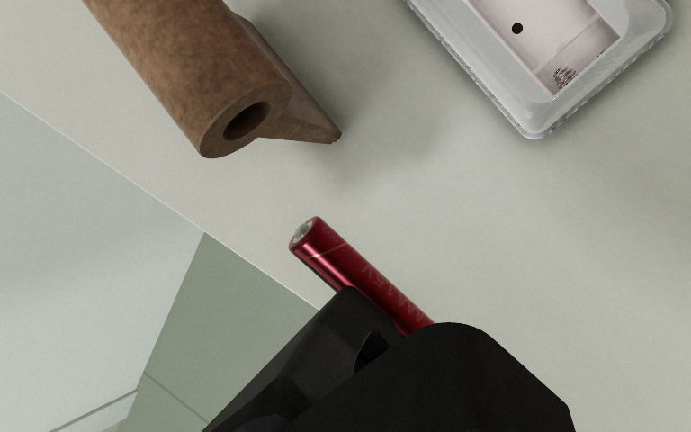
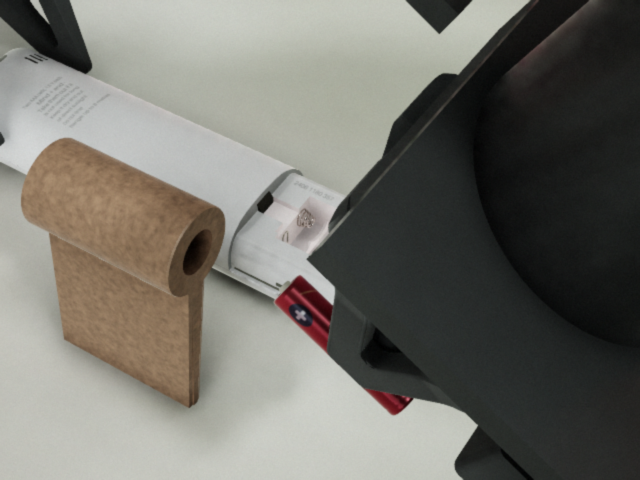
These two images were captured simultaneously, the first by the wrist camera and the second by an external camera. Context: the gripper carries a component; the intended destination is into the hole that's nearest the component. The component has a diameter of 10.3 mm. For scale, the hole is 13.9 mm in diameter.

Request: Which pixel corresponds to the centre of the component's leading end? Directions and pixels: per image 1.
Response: [298, 228]

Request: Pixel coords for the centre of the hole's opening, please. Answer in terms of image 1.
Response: [247, 121]

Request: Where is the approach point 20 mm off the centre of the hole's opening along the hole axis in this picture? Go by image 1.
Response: [298, 185]

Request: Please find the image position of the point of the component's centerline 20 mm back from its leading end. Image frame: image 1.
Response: [362, 285]

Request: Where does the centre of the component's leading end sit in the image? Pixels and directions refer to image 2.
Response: [282, 284]

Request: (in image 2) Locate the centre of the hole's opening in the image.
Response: [197, 252]

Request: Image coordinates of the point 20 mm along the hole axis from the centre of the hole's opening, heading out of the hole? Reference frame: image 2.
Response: [259, 282]

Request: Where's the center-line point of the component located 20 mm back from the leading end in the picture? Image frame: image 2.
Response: [338, 338]

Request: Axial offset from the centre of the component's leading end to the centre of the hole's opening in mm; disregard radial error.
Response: 29.4 mm

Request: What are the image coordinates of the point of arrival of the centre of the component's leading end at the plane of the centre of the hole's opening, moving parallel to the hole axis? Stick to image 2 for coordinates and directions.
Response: [189, 239]

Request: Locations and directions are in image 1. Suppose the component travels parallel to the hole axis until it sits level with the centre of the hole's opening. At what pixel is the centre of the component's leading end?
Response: [220, 129]

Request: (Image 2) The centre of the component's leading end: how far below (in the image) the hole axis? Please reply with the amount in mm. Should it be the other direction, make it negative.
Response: -2.2

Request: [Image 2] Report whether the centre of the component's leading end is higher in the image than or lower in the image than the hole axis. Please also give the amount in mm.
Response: 2.2 mm higher

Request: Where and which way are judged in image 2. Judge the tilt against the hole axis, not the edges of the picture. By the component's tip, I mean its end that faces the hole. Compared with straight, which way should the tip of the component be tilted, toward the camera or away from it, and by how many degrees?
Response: Away from the camera, 22.5°

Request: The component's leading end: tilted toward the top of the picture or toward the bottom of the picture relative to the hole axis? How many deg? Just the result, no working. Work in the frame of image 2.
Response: 17.5° up

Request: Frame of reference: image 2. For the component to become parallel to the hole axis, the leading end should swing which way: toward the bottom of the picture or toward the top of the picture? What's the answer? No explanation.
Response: down

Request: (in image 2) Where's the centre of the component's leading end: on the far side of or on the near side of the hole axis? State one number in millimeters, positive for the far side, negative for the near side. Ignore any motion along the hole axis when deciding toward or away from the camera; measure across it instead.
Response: -8.2

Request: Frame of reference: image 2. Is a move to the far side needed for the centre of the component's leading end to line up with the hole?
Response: yes

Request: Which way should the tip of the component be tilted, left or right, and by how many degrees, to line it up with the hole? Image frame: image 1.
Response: Right, 9.2 degrees

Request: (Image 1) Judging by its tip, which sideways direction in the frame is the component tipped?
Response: Left
